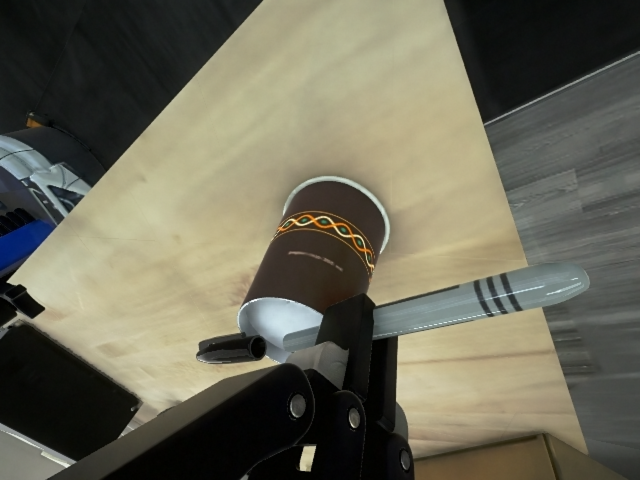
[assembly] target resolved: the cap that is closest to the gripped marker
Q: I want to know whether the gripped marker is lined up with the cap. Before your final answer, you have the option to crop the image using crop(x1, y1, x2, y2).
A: crop(220, 290, 350, 420)
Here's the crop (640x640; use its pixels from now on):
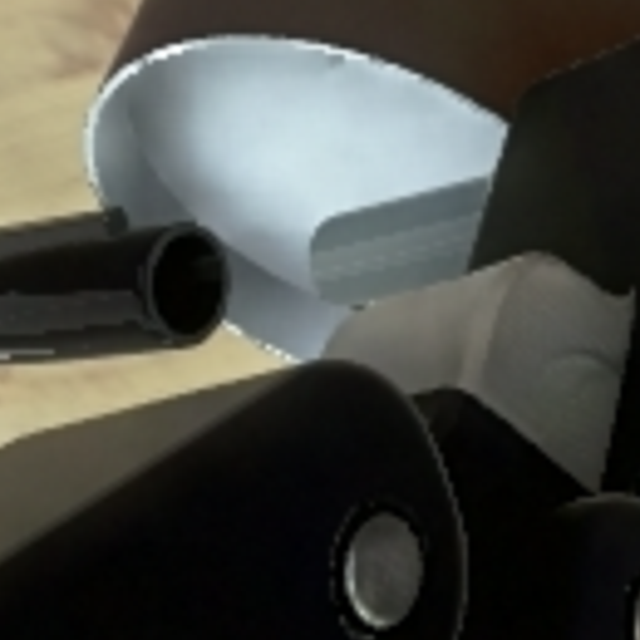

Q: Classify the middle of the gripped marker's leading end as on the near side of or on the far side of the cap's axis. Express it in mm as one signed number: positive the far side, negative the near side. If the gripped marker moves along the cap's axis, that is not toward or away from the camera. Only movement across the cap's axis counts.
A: 2.3

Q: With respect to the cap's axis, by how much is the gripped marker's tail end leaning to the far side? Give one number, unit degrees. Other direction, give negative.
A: -10

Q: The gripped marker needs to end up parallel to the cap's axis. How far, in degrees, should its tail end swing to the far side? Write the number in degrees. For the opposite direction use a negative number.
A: 10

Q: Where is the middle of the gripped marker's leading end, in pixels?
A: (343, 260)

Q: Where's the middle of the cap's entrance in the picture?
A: (189, 283)

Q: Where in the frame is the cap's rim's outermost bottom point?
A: (191, 335)

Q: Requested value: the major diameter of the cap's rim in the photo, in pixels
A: 103

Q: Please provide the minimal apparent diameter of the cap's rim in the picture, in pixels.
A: 71

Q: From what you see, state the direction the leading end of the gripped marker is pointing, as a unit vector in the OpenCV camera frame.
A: [-0.71, 0.38, 0.59]

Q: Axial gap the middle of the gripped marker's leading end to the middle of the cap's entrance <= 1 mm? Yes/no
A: No

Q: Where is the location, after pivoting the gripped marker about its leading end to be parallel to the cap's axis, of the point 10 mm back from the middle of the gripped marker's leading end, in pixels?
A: (421, 248)

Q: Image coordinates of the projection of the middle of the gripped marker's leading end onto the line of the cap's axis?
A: (328, 263)

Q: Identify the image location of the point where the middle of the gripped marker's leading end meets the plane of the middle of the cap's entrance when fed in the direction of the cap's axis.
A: (204, 279)
